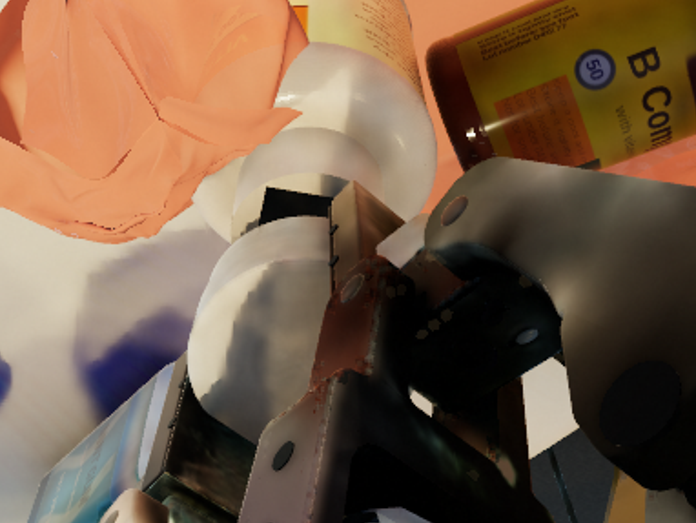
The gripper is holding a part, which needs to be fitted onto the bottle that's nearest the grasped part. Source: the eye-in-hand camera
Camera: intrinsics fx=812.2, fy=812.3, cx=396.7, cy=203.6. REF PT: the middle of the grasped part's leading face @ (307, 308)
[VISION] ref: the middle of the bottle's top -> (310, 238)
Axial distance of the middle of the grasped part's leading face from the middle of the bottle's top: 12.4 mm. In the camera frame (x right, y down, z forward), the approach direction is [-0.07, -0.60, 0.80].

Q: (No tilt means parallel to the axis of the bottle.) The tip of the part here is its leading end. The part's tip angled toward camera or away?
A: away

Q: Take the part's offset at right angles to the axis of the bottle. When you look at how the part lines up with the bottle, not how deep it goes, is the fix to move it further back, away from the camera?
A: No

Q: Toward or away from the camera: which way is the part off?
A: Away from the camera
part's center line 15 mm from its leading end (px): (306, 351)
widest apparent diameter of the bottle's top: 159 px
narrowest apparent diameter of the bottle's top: 122 px
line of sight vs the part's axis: 29°
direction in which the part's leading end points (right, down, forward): [-0.09, -0.38, 0.92]
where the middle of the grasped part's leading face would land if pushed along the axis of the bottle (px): (308, 265)
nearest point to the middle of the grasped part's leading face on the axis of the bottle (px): (309, 280)
